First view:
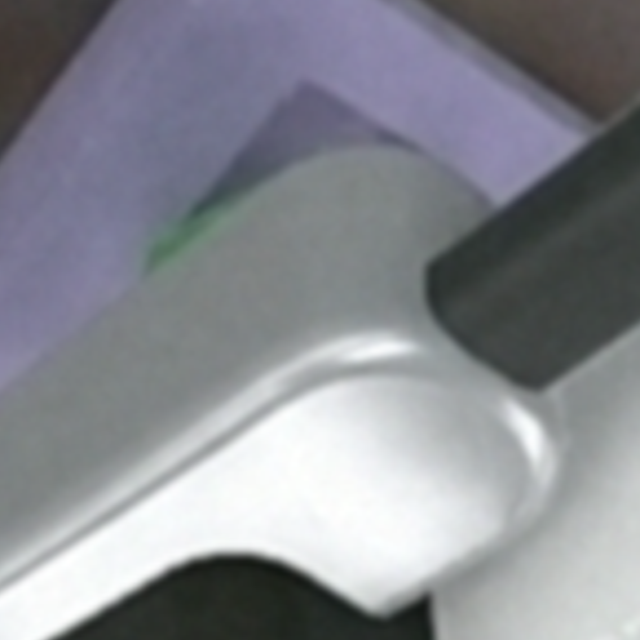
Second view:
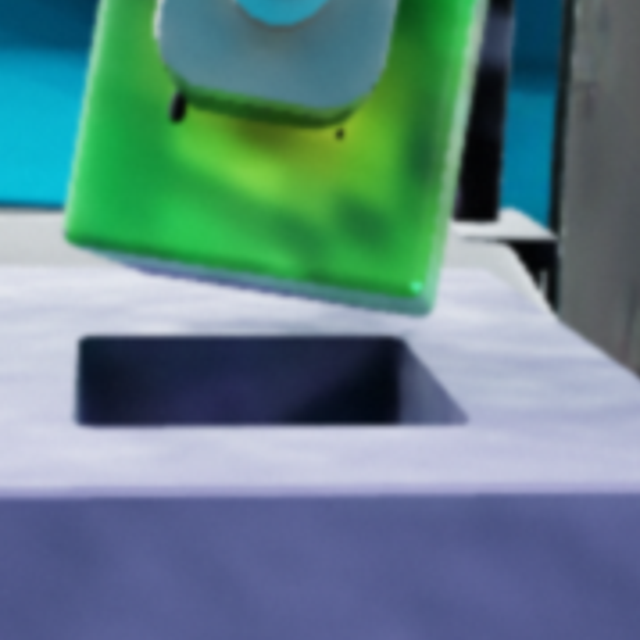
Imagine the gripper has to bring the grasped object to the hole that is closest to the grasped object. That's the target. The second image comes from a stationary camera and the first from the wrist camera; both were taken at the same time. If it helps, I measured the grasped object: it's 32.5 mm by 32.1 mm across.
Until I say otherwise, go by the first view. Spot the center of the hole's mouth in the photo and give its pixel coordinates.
(317, 213)

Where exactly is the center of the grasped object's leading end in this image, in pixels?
(298, 270)

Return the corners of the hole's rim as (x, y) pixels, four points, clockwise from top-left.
(299, 72), (466, 176), (334, 336), (161, 248)

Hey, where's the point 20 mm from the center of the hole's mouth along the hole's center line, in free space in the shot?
(357, 288)

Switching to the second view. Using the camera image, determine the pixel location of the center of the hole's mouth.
(256, 375)

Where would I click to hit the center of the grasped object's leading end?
(260, 285)

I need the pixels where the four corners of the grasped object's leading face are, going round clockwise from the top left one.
(54, 241), (424, 301), (432, 322), (133, 273)

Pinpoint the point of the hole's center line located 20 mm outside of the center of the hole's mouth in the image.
(262, 158)

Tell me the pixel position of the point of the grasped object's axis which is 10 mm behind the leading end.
(278, 182)

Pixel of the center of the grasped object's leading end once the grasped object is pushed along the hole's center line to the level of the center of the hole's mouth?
(258, 358)

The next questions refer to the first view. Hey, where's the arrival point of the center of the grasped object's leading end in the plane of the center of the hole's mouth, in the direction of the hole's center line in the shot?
(285, 243)

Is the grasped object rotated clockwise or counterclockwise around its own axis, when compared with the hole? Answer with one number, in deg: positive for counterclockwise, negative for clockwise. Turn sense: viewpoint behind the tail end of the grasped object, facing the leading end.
-15.5

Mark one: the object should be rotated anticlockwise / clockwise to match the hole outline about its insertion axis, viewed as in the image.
anticlockwise

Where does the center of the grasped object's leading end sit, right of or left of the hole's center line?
Left

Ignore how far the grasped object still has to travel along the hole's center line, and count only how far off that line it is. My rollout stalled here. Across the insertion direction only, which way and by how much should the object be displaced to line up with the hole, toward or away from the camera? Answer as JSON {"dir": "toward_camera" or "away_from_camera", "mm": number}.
{"dir": "toward_camera", "mm": 2}

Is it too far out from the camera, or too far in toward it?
Too far out from the camera, 2 mm.

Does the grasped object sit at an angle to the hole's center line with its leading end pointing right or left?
Right

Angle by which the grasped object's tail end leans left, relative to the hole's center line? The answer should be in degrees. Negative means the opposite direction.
16.2

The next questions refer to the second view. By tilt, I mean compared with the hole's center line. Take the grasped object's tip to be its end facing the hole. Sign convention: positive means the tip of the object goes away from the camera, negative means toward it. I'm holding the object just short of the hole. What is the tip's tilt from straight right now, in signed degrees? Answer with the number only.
-14.2

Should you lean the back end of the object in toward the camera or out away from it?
toward

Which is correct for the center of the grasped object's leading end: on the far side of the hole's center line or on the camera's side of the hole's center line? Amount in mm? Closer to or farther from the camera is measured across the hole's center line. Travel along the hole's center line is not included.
Far side, 7 mm

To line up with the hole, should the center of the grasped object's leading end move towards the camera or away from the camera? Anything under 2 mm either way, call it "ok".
Towards

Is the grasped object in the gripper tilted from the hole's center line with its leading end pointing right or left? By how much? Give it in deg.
Left, 8.2°
